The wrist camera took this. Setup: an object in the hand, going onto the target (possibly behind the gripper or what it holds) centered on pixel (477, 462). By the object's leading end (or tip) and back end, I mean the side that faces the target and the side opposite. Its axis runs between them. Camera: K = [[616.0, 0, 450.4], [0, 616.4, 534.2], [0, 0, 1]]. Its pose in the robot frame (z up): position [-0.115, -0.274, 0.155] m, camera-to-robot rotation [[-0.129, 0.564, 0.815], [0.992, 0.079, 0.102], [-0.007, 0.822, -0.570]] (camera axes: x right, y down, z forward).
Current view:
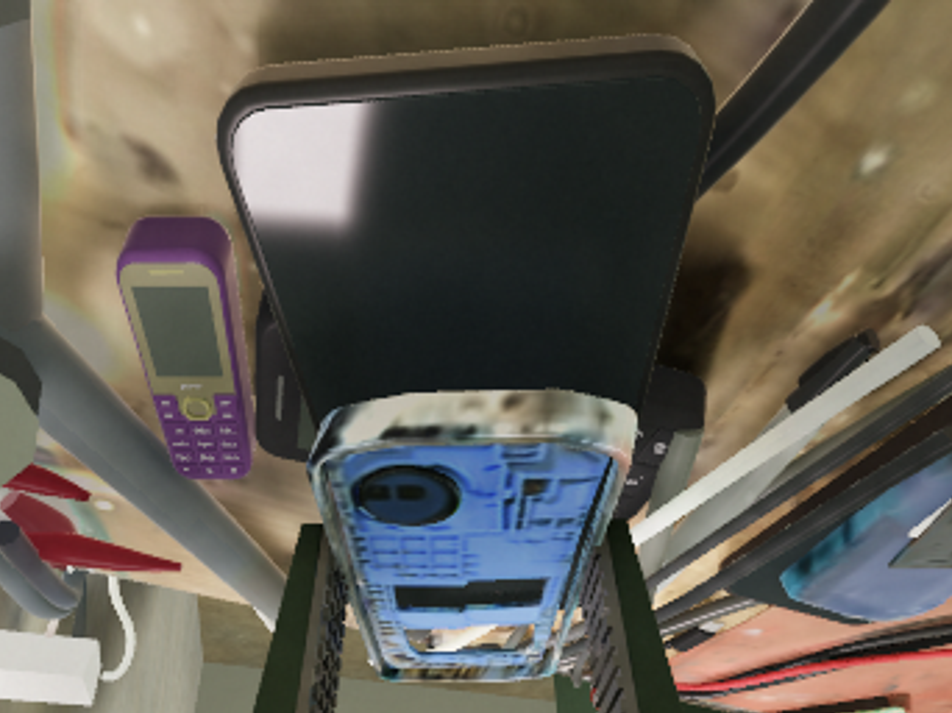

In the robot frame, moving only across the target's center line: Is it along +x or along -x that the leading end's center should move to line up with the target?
-x

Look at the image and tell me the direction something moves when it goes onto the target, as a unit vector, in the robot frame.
[0.00, 0.00, -1.00]

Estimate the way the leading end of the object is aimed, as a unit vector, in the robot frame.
[-0.07, -0.01, -1.00]

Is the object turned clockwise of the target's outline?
Yes.

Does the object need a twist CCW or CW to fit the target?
It needs a 2° twist CCW.

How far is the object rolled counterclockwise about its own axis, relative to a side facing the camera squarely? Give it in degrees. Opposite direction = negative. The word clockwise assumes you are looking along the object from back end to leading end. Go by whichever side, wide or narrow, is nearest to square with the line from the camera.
-1

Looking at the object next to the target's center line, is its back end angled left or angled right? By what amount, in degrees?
0°

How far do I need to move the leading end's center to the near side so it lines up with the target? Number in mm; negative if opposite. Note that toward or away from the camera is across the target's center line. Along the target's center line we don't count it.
18.1

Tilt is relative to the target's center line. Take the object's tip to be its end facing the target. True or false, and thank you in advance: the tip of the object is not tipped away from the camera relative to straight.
True
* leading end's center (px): (473, 568)
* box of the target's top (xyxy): [191, 51, 737, 617]
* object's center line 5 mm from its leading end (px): (473, 586)
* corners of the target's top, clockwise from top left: (191, 94), (737, 51), (592, 612), (379, 617)
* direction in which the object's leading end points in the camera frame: [0.00, -0.86, 0.51]
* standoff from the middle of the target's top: 19.7 mm
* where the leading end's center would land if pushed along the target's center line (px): (472, 507)
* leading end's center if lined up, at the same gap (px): (478, 527)
